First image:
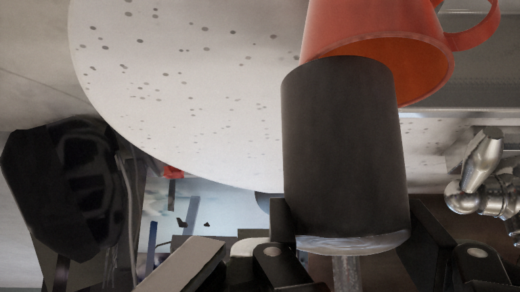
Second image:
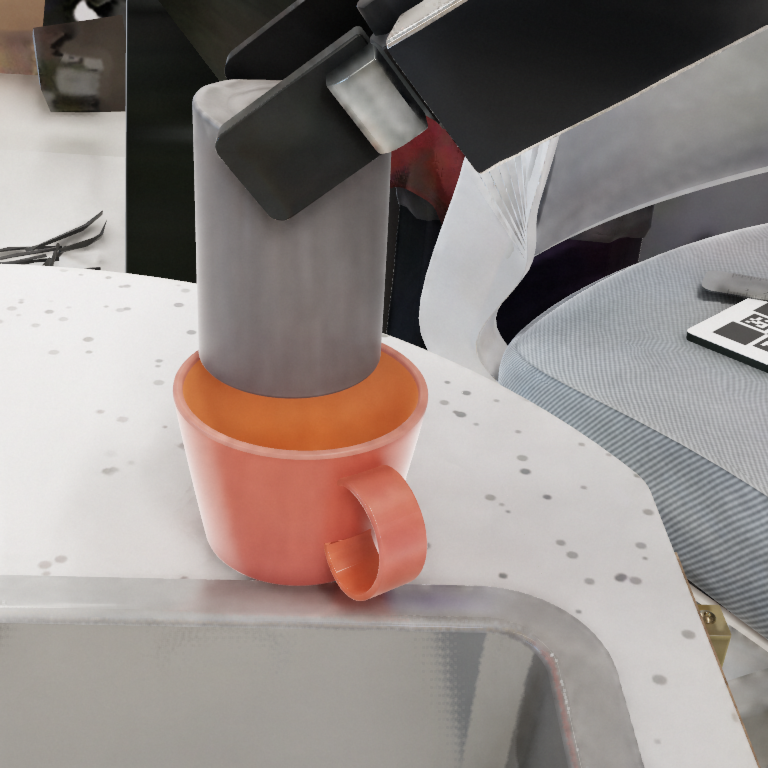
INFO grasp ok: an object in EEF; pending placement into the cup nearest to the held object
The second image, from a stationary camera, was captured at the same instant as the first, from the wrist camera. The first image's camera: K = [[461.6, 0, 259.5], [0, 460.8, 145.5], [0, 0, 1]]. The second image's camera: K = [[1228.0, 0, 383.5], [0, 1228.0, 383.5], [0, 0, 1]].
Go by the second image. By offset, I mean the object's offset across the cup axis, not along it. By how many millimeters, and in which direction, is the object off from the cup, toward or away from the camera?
13.8 mm away from the camera

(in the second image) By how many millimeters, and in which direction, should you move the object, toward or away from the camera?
13.8 mm toward the camera

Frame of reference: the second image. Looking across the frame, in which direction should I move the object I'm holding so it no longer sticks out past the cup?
To the right.

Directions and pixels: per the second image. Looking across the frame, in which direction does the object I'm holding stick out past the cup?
To the left.
